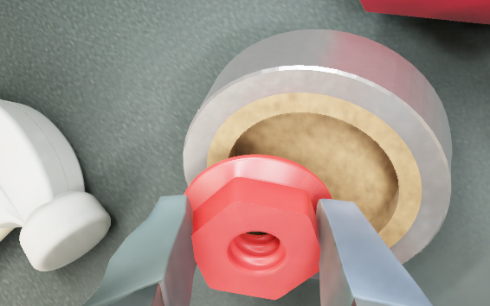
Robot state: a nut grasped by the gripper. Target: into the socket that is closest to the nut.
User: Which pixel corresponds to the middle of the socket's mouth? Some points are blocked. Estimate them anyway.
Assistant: (309, 186)
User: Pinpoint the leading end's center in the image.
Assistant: (257, 214)
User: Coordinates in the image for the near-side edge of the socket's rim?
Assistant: (333, 117)
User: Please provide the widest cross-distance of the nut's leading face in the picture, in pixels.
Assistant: 154
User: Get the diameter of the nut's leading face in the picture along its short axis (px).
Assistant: 115
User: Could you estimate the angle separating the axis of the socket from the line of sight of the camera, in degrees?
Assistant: 40
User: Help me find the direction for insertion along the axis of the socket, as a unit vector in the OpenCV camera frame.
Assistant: [0.25, -0.56, 0.79]
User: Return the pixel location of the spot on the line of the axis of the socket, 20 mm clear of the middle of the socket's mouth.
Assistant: (293, 245)
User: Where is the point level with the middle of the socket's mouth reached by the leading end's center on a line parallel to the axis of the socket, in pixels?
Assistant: (263, 196)
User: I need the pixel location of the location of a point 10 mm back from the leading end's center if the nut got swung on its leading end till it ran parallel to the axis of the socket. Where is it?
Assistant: (247, 244)
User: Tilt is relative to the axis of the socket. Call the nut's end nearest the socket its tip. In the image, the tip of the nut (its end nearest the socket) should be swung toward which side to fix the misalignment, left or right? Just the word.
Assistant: right
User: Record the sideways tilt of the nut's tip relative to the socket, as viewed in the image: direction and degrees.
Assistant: Left, 12°
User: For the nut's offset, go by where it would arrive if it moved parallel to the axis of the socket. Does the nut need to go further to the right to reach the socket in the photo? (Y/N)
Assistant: Y
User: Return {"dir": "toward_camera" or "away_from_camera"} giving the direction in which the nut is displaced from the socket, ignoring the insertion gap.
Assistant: {"dir": "away_from_camera"}
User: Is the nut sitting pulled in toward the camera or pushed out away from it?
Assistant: Pushed out away from the camera, 7.6 mm.
